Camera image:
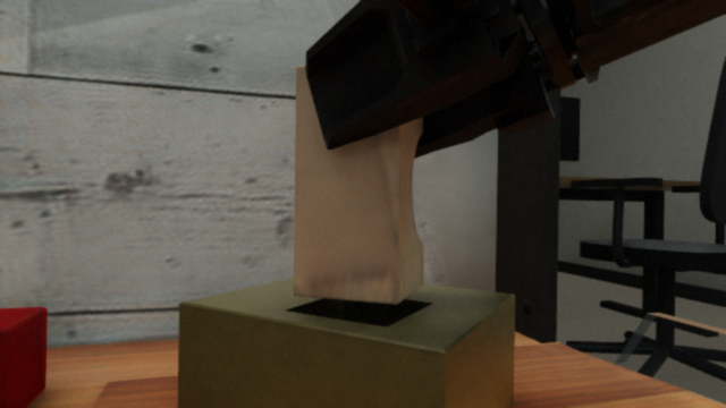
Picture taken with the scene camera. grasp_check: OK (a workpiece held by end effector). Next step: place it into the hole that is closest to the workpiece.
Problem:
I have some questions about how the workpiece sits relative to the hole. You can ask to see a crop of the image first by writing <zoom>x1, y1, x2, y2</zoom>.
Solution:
<zoom>200, 20, 520, 340</zoom>
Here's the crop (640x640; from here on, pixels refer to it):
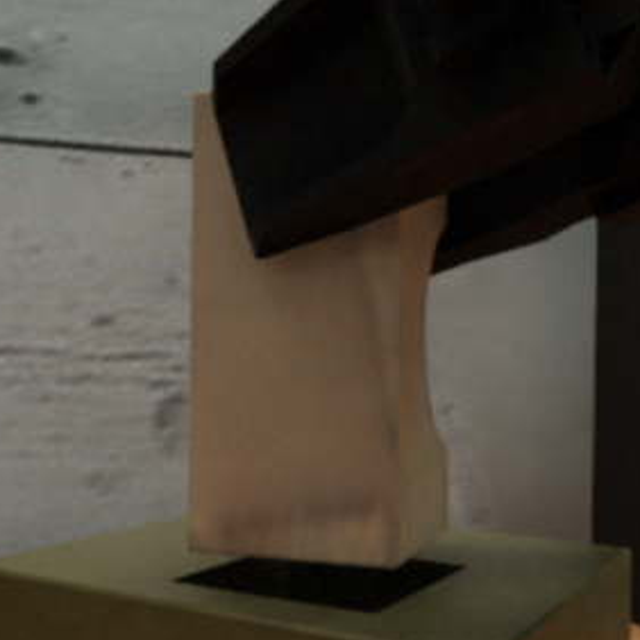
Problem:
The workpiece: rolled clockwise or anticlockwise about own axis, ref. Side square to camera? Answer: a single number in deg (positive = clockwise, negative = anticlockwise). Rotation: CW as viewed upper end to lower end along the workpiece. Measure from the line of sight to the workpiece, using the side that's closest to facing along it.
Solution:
20
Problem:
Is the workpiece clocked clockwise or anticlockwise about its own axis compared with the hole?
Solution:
anticlockwise
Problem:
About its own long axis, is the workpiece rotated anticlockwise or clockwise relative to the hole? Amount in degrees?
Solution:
anticlockwise, 9 degrees
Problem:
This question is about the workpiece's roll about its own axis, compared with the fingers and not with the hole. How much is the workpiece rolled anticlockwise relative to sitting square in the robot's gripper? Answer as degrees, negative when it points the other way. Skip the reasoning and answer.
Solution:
9
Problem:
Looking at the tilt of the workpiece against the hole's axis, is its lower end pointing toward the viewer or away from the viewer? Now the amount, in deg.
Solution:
0 degrees
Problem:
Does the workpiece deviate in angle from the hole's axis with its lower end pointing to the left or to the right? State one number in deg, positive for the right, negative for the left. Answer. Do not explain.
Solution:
0
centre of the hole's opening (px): (325, 573)
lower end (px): (326, 541)
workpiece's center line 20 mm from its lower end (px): (328, 403)
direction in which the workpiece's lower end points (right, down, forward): [-0.01, 1.00, 0.00]
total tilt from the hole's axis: 0 degrees
